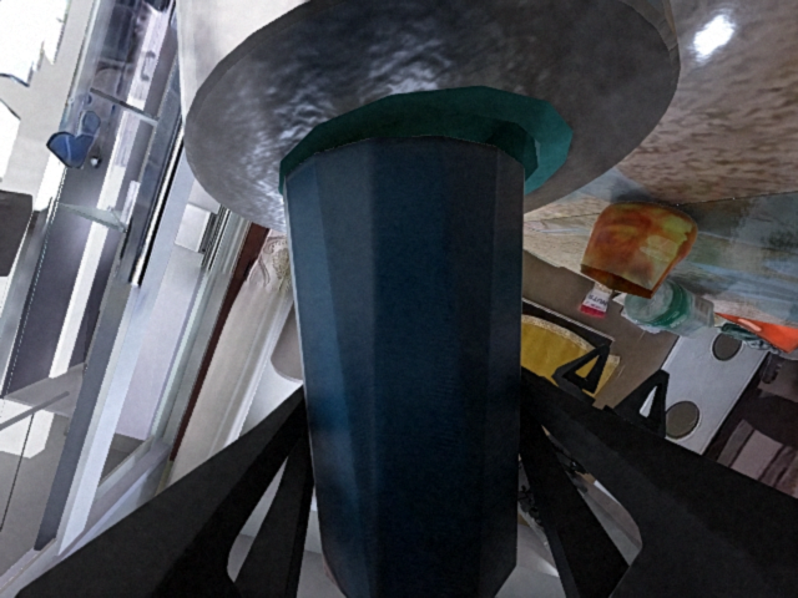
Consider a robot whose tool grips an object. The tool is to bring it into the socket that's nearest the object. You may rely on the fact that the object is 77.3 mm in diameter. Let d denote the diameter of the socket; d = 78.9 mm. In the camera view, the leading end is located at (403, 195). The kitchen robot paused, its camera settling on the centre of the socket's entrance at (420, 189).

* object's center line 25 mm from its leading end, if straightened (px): (411, 267)
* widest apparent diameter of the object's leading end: 243 px
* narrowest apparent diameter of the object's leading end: 93 px
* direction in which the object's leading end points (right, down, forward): [-0.04, -1.00, 0.03]
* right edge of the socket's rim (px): (534, 172)
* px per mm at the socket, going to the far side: 1.2
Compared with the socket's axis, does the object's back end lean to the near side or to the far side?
far side
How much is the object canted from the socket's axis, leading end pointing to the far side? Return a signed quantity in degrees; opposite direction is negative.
-3
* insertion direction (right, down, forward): [-0.11, -0.99, 0.08]
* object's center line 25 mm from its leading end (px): (406, 268)
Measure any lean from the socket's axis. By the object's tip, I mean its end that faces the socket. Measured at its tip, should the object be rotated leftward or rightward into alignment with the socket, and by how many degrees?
Leftward, 4°
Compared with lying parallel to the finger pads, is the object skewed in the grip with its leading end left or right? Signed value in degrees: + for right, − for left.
1
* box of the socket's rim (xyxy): [304, 112, 540, 225]
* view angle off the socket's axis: 67°
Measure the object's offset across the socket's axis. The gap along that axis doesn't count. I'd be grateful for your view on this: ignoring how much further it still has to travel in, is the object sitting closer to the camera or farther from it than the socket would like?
closer
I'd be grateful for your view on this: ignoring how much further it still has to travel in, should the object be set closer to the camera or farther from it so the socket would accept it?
farther
